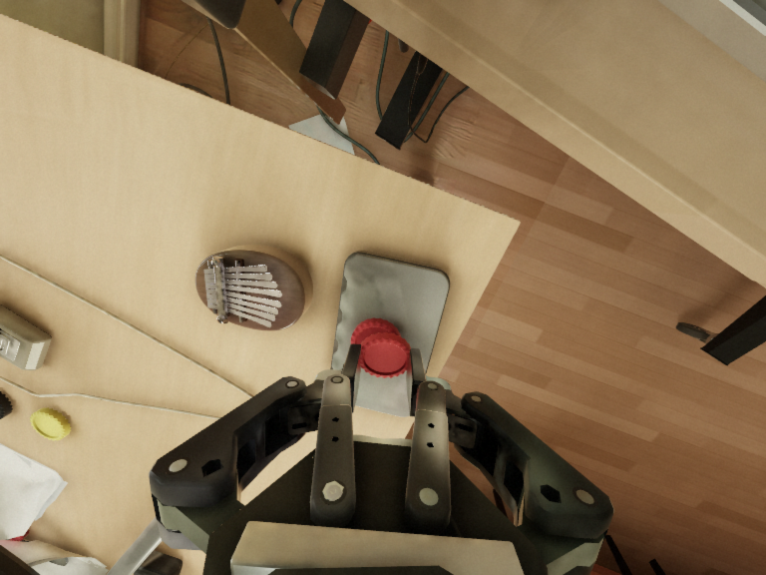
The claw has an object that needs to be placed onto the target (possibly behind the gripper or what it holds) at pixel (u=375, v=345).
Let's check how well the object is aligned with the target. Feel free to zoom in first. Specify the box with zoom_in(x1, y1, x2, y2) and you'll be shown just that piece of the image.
zoom_in(330, 280, 470, 420)
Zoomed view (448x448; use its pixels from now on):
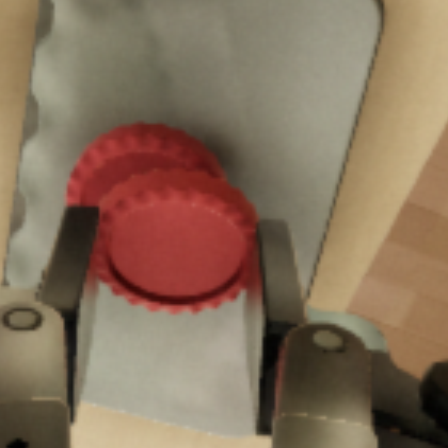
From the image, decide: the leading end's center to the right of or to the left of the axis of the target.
right
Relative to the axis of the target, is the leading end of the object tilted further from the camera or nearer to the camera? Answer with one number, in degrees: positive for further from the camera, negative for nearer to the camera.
-11
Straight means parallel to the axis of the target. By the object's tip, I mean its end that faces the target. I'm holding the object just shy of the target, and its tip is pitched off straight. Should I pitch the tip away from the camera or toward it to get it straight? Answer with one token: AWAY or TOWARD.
AWAY
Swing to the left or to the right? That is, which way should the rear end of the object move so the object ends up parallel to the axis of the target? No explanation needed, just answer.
left
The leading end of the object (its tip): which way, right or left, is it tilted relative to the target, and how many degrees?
Left, 6°
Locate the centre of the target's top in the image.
(145, 210)
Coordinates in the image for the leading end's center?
(176, 231)
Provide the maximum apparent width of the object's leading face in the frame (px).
170
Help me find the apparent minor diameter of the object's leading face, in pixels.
124
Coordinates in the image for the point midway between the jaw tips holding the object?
(174, 256)
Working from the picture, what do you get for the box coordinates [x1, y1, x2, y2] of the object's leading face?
[92, 166, 262, 290]
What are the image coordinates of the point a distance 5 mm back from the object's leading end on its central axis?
(175, 250)
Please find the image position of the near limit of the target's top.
(161, 137)
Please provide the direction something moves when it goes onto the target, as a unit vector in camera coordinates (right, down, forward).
[0.11, -0.33, 0.94]
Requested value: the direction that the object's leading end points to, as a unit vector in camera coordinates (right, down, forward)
[0.04, -0.53, 0.85]
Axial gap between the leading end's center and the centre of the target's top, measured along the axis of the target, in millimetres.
5.5 mm
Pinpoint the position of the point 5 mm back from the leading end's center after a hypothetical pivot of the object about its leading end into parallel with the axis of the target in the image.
(173, 245)
